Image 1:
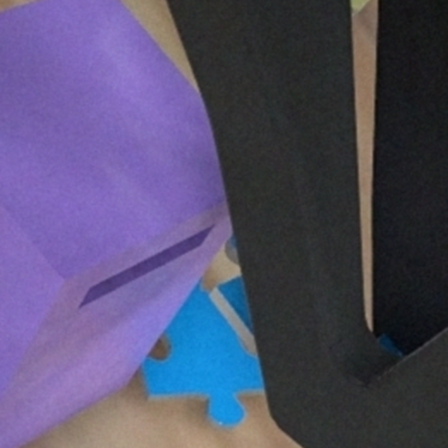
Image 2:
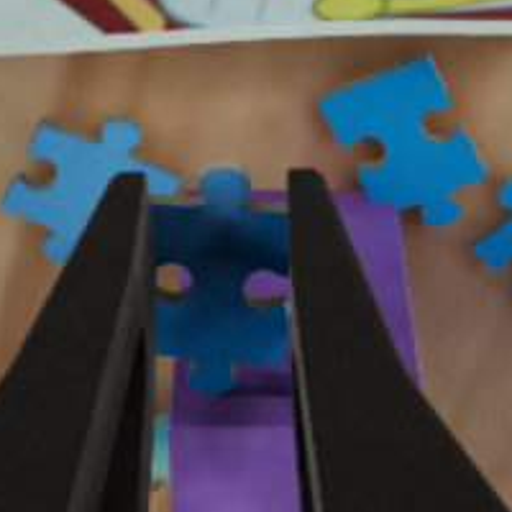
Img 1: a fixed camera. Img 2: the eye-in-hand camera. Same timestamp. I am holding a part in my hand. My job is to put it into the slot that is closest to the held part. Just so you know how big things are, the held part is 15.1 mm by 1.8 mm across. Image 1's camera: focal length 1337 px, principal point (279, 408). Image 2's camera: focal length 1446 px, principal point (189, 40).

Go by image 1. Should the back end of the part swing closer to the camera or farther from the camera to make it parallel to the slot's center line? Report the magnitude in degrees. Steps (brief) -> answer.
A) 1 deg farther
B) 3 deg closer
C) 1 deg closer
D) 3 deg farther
If it were straight, the part would be seen about 76° from end-on
It's seen about 73° from end-on
Its back end leans 76 - 73 = 3° closer to the camera, so its leading end points farther from the camera
Answer: D
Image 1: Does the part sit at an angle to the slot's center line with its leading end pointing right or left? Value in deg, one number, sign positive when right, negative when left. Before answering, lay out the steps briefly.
Leading end at (237, 230)
10 mm back along its center line: (295, 306)
If it were straight, that would be at (299, 304)
The difference has a component of 4.3 px left
At about 9.93 px/mm, that's 4.3 / 9.93 = 0.4 mm
Its back end leans asin(0.4 / 10) = 2° that way, so its leading end points right
Answer: +2
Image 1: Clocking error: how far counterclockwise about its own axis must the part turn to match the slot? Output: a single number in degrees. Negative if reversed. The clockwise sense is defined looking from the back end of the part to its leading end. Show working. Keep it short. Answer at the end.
Across its leading end, its midline runs from (219, 237) to (254, 223)
Matched to the slot, that would run from (219, 237) to (254, 222)
So it's rolled about 1° clockwise
Answer: +1
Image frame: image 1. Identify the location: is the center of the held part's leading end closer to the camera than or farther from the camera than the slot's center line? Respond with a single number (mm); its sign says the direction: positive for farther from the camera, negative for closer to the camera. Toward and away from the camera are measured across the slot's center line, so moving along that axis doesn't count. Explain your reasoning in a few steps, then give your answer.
Image 1: leading end at (237, 230), slot at (148, 265)
Image 2: leading end at (211, 388), slot at (297, 384)
Let g be the gap along the axis, d the offset away from image 1's camera, and s the offset to the right in image 1
s ≈ 9.2 mm
In image 1 it looks 2.9 mm out along the axis: 0.96 g + 0.27 d - 0.01 s = 2.9
In image 2 it looks -9.4 mm across the axis (right is positive): -0.67 d - 0.74 s = -9.4
Solving: g = 2.0 mm, d = 3.9 mm
Answer: +3.9
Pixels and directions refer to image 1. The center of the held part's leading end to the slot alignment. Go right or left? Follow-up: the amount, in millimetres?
9.2 mm left
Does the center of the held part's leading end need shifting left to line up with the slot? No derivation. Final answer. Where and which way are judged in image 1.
yes
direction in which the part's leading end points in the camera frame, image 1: [-0.59, -0.79, 0.17]
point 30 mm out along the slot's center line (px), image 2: (302, 161)
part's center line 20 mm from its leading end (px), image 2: (221, 243)
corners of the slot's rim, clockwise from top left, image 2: (220, 370), (374, 372), (376, 397), (219, 395)
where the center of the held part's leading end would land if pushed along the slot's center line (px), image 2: (211, 401)
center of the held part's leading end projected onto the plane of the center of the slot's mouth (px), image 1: (225, 215)
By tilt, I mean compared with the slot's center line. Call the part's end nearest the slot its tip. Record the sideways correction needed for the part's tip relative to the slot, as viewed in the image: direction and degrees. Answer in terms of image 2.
Right, 4°
